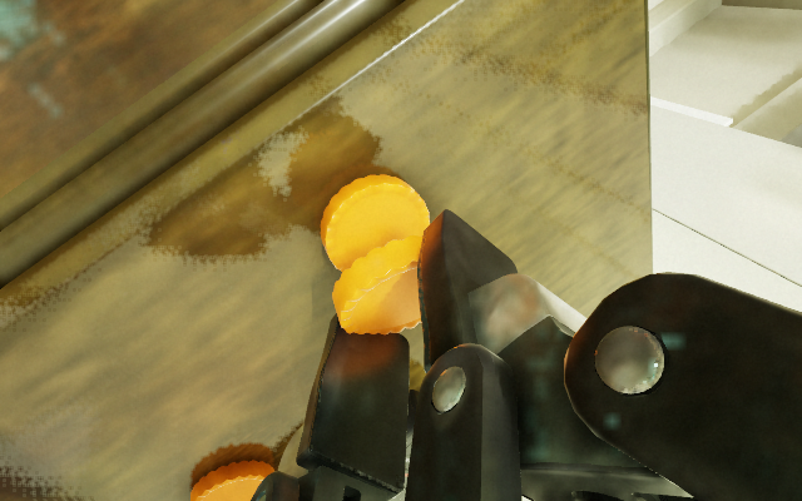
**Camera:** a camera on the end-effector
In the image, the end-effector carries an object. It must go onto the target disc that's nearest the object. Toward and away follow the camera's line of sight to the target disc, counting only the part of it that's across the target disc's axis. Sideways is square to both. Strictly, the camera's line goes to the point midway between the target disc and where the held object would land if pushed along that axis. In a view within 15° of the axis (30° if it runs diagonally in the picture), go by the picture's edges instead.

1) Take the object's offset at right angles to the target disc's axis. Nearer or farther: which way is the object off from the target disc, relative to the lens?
Nearer
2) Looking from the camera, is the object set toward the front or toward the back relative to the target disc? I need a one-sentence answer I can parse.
It is set toward the front.
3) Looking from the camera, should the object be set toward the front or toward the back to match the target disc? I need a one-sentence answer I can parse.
It should be set toward the back.
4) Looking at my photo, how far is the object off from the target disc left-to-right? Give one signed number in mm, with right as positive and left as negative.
-2.1 mm
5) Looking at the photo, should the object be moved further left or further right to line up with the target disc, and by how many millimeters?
Further right, 2.1 mm
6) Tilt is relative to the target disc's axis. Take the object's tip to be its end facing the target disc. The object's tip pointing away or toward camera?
toward
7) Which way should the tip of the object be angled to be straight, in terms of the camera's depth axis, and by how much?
Away from the camera, 18°
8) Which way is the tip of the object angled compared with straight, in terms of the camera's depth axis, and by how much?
Toward the camera, 18°
